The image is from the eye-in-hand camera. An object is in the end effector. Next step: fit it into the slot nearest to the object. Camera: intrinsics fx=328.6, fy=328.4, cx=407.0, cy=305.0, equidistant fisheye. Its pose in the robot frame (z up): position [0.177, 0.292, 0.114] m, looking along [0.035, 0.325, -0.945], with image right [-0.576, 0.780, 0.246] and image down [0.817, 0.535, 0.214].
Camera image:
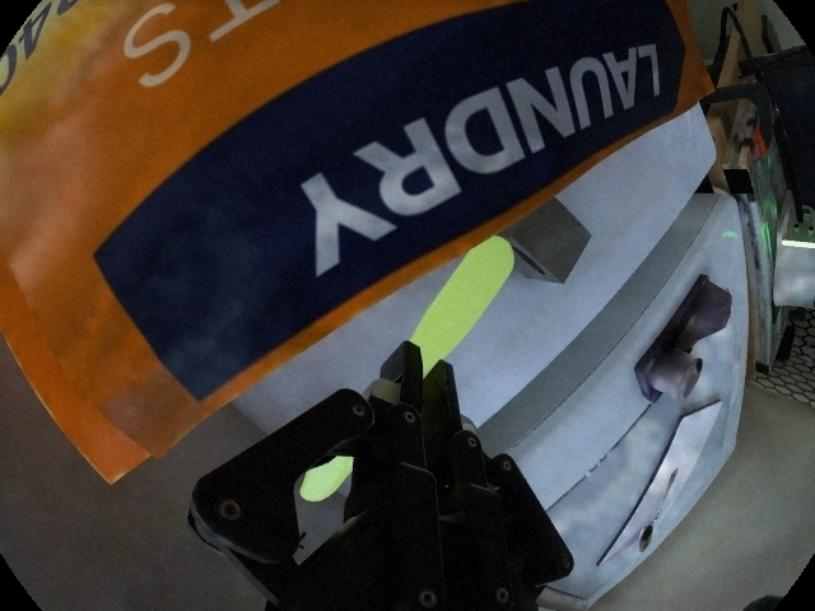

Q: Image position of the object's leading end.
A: x=506, y=240

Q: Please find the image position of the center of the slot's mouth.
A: x=529, y=261

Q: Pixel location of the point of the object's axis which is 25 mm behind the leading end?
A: x=473, y=284

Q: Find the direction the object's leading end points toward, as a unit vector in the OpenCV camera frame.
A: [0.59, -0.80, -0.11]

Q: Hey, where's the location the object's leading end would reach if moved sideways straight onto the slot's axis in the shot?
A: x=526, y=265

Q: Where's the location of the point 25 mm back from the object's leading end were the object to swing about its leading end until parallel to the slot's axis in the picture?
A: x=475, y=285

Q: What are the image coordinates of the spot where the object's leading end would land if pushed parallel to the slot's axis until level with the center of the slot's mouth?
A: x=508, y=236

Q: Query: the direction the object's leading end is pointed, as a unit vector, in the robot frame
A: [-1.00, 0.00, 0.08]

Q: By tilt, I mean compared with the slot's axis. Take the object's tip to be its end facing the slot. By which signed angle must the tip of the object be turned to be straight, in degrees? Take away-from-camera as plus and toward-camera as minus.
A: +4°

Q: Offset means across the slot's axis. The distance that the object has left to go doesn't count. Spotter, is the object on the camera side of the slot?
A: Yes

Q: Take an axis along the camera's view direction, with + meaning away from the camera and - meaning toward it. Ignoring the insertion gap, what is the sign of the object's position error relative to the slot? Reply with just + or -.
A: -

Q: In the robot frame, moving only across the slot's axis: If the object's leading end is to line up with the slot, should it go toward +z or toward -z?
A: -z

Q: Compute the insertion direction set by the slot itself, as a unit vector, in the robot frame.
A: [-1.00, 0.00, 0.00]

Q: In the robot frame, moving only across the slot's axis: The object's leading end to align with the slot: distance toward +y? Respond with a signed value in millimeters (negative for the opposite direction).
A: 19.9

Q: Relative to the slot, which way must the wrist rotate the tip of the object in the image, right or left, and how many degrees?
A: Left, 2 degrees
